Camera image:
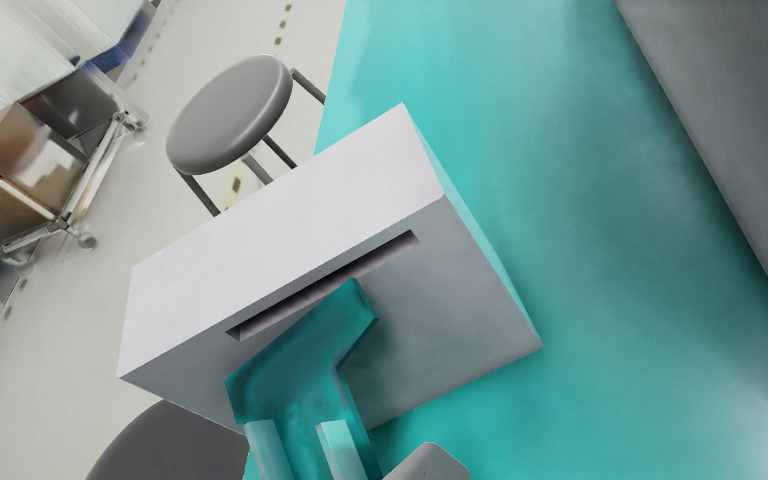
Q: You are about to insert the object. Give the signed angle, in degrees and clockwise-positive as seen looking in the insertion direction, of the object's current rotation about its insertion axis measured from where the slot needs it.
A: -15°

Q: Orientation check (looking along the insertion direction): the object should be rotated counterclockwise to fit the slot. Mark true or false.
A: False

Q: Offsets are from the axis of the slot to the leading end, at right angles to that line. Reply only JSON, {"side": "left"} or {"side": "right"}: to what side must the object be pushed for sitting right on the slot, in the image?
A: {"side": "right"}

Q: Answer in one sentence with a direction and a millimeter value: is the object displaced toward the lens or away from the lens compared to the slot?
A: It is displaced 9.1 mm away from the lens.

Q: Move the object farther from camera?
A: No

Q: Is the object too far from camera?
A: Yes

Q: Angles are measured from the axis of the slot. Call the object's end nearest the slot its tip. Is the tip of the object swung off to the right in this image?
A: No.

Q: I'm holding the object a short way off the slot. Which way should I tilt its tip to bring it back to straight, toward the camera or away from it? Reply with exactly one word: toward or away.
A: away
